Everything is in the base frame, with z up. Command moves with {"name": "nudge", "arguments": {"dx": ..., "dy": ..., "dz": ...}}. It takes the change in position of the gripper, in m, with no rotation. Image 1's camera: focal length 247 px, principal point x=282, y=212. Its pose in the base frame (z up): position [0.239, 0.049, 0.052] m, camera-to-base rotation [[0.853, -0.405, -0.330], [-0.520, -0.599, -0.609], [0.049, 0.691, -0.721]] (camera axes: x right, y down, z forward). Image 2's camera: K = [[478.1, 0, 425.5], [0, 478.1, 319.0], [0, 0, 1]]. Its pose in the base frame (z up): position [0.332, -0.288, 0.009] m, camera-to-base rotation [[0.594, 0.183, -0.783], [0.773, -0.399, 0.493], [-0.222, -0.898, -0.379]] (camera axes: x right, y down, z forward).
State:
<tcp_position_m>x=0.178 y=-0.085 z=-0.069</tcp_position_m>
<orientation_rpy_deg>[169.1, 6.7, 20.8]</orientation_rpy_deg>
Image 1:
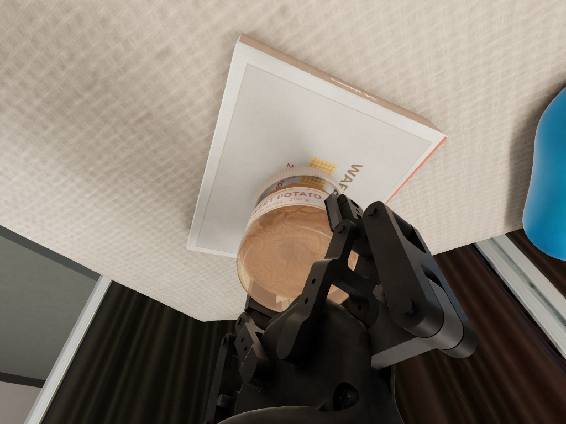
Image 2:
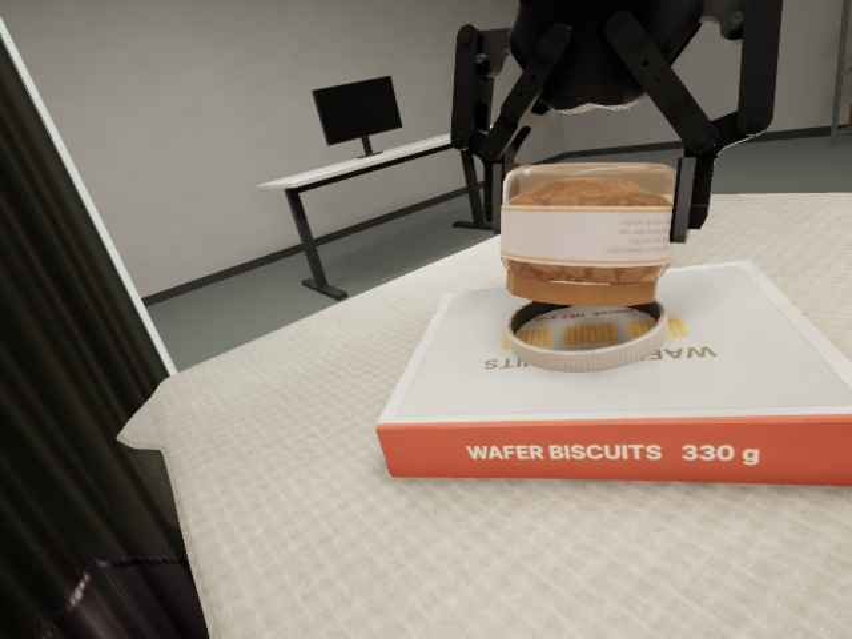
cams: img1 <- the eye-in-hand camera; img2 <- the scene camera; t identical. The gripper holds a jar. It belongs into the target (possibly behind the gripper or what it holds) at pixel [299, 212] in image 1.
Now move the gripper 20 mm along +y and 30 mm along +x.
{"name": "nudge", "arguments": {"dx": 0.030, "dy": 0.020, "dz": 0.000}}
